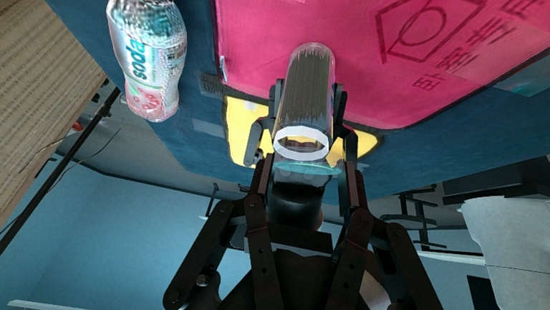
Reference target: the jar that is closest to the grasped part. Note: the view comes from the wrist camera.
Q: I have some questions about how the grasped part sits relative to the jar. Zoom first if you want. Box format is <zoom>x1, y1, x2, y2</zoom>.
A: <zoom>240, 80, 390, 230</zoom>
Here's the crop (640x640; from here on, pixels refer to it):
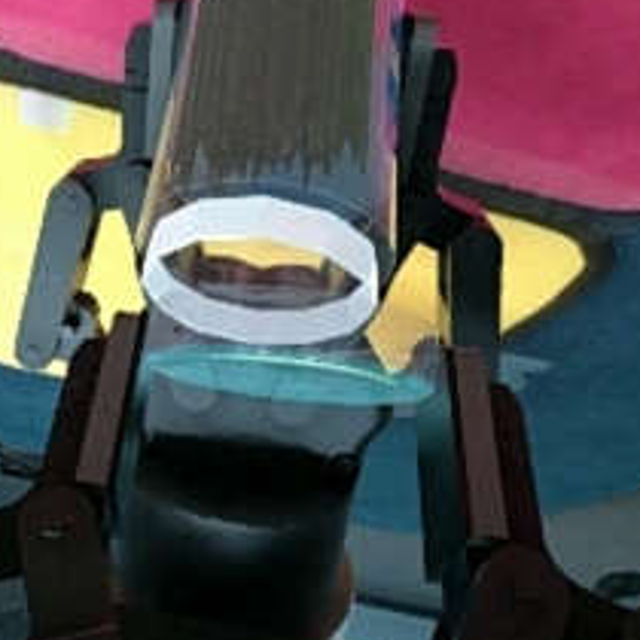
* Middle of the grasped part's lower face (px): [290, 322]
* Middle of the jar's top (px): [255, 296]
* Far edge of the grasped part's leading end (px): [283, 347]
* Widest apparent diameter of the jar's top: 234 px
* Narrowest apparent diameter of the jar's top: 109 px
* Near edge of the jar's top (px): [260, 234]
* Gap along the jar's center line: 7 mm
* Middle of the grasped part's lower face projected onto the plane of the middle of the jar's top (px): [293, 290]
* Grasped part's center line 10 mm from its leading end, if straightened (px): [285, 368]
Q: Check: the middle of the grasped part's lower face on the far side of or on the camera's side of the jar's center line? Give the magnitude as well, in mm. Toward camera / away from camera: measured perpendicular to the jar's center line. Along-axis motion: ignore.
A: Camera's side, 5 mm
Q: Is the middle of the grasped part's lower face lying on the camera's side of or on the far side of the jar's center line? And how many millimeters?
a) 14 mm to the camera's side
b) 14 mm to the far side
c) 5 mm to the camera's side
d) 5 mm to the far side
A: c
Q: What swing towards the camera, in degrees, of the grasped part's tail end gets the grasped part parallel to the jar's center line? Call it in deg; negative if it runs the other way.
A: +14
